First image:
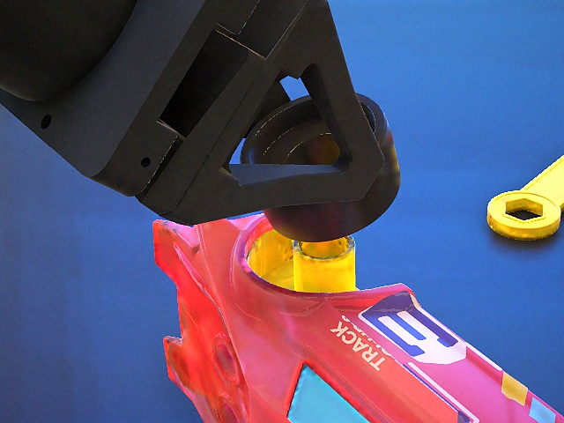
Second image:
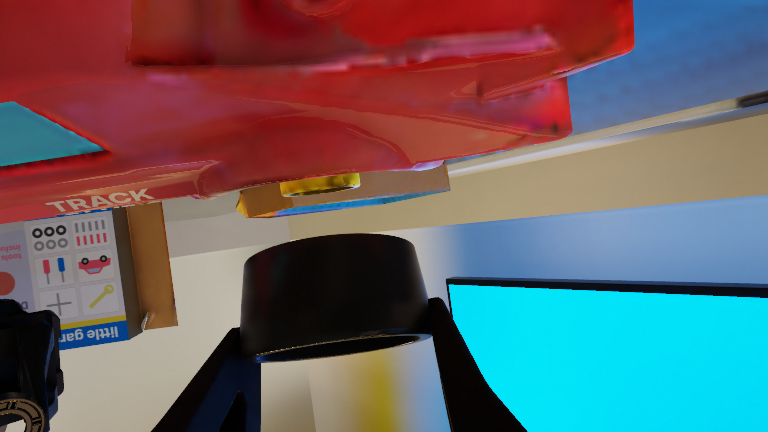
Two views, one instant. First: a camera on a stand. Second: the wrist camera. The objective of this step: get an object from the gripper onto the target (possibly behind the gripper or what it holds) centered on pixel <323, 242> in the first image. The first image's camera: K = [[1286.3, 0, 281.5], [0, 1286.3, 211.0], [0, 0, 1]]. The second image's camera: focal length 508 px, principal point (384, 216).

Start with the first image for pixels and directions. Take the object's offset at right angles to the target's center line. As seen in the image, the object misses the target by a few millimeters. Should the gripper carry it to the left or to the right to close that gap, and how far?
To the left, 3 mm
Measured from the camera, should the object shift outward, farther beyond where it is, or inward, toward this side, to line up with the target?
Inward
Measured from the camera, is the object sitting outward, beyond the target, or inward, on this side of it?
Outward
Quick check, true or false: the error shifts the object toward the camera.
False
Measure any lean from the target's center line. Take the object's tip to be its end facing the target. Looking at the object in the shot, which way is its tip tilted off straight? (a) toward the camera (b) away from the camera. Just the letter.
b
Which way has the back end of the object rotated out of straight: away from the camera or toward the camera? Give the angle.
Toward the camera, 9°
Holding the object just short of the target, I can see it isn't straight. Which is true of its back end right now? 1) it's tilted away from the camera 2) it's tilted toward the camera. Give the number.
2
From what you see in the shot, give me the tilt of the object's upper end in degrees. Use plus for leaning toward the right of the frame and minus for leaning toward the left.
-16°
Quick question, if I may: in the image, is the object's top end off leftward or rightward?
It is off 16° leftward.
